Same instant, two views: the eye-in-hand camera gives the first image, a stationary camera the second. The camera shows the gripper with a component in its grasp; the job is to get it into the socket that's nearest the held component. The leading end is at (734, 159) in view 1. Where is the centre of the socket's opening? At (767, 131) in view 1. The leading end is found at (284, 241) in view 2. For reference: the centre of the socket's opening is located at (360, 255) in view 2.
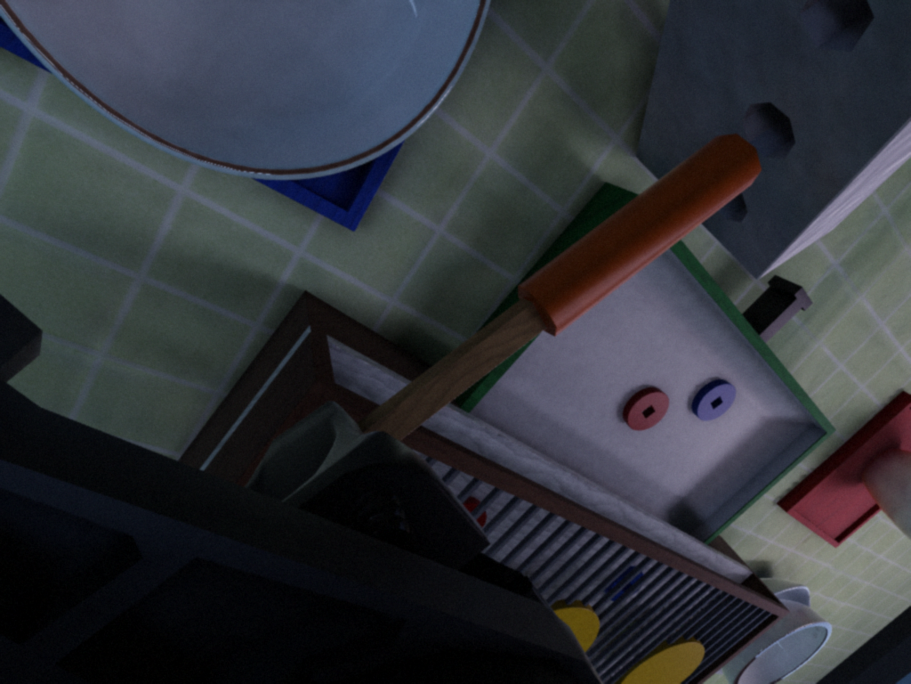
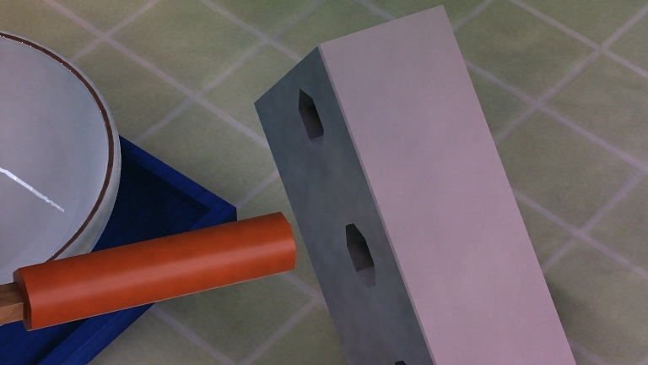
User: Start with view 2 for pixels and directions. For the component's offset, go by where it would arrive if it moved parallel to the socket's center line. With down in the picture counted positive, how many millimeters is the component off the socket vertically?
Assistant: -11 mm
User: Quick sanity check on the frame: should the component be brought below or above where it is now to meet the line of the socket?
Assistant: Below
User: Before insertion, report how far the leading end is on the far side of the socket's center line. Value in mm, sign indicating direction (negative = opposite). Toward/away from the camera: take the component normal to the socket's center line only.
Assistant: -5
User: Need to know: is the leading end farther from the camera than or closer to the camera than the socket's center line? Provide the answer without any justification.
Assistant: closer
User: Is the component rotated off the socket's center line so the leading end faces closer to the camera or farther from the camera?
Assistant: farther
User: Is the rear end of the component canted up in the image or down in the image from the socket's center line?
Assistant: up
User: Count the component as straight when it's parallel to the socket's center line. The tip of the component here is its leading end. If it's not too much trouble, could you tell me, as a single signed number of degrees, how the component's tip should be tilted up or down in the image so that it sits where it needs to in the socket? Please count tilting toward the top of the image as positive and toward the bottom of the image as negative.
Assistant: +6°
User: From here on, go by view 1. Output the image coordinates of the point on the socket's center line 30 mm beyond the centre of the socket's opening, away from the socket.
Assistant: (686, 186)
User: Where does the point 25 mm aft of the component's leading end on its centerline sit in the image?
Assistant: (670, 209)
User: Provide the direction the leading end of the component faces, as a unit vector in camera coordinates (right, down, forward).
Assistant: [0.79, -0.60, 0.10]
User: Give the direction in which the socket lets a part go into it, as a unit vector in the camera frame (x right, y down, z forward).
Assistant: [0.83, -0.56, -0.03]
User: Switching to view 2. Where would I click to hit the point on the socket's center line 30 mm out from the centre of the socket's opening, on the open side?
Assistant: (261, 290)
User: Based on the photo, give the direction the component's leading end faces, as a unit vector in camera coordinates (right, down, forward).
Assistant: [0.91, -0.19, 0.37]
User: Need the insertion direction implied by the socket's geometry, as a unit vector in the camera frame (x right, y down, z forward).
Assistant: [0.91, -0.31, 0.29]
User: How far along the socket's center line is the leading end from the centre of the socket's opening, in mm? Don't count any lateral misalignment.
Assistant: 21 mm
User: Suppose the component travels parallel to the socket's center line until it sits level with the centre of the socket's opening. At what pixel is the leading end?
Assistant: (352, 217)
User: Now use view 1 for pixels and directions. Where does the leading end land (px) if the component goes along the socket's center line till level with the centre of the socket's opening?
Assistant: (795, 118)
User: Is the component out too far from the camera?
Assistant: No
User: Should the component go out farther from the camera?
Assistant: Yes
